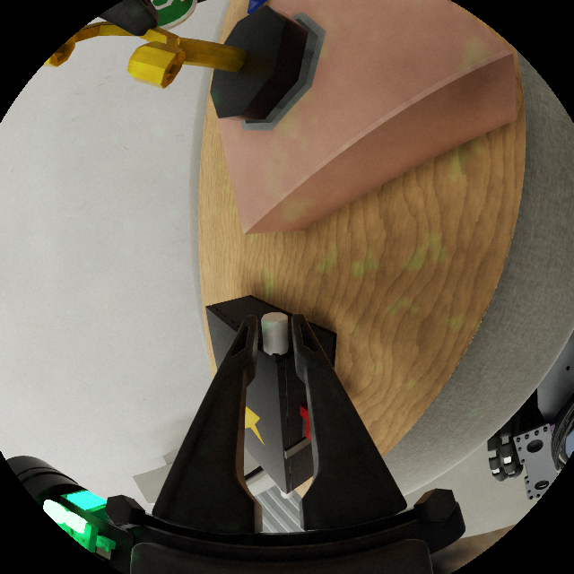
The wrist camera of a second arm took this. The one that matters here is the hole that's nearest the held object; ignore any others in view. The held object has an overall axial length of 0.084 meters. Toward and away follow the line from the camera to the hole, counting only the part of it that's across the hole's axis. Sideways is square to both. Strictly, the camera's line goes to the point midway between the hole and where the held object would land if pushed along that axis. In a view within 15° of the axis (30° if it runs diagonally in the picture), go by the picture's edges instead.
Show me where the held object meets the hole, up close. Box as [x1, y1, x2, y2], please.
[160, 0, 360, 200]
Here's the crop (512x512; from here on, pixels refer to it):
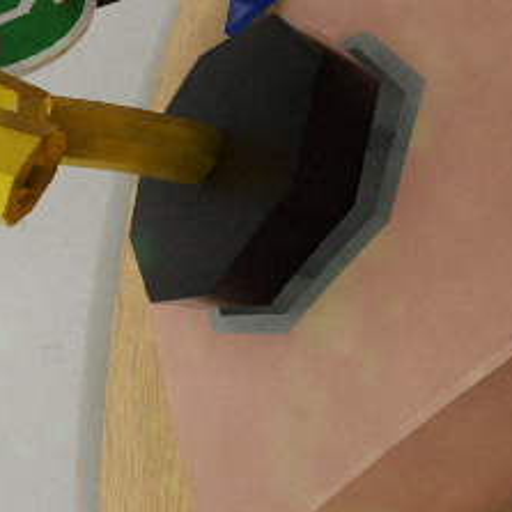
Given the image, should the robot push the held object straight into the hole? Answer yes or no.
No. Tilt the held object's tail end 4 deg further from the camera, pivoting on its leading end. Then guide it straight in.
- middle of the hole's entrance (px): (282, 179)
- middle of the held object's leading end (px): (262, 171)
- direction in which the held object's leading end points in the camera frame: [0.75, -0.27, 0.60]
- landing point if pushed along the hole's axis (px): (281, 178)
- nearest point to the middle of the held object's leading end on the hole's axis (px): (262, 172)
